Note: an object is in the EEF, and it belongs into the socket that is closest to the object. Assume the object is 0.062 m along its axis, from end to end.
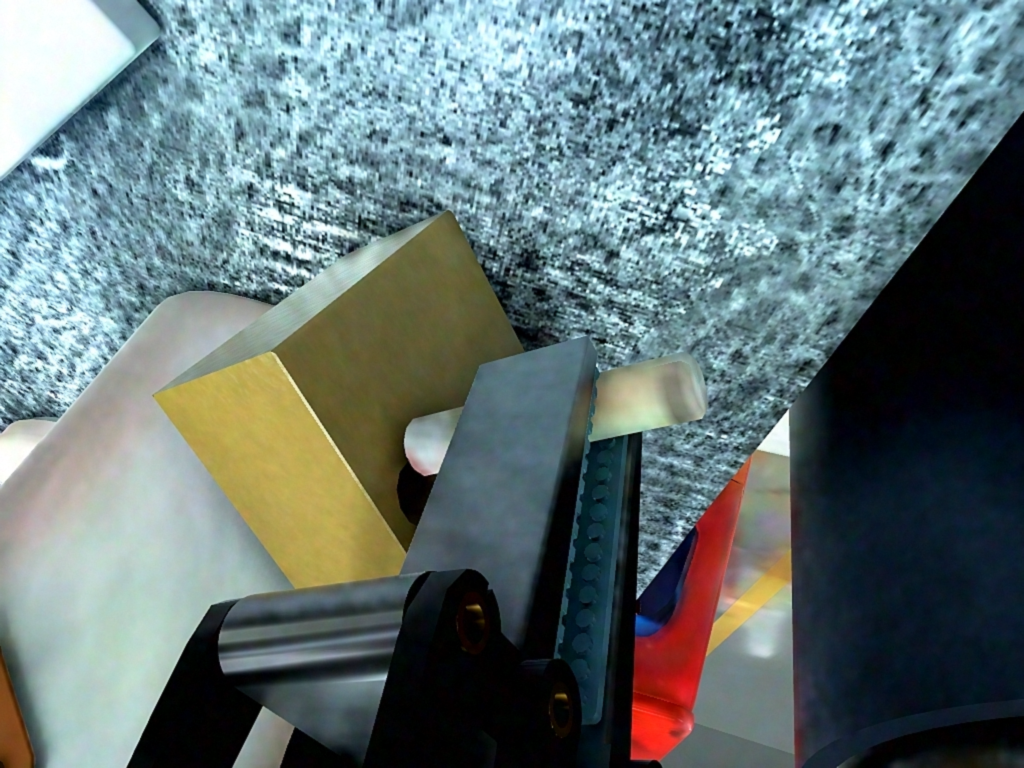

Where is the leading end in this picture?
(418, 447)

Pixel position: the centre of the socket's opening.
(420, 493)

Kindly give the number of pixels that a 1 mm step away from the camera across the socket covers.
3.0

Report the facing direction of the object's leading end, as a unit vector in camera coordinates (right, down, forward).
[-0.87, 0.22, 0.45]

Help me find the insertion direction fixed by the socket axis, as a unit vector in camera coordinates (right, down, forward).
[-0.82, 0.22, 0.52]

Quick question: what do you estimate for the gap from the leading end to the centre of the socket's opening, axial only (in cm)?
0.20 cm

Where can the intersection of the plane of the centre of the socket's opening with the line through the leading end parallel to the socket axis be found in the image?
(411, 449)

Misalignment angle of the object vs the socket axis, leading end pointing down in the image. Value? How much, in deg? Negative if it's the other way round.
0

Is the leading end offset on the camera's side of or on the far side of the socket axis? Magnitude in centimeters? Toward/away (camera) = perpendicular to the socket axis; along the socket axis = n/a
Camera's side, 0.02 cm

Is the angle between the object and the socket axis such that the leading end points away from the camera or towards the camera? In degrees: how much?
Towards, 5°

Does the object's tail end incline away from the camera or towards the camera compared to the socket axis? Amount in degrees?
Away, 5°

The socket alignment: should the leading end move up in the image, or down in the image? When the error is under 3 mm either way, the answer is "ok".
Down

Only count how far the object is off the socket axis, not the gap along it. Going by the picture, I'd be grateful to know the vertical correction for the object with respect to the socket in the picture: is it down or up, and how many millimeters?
Down, 9.7 mm

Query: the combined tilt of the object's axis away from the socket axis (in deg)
5°
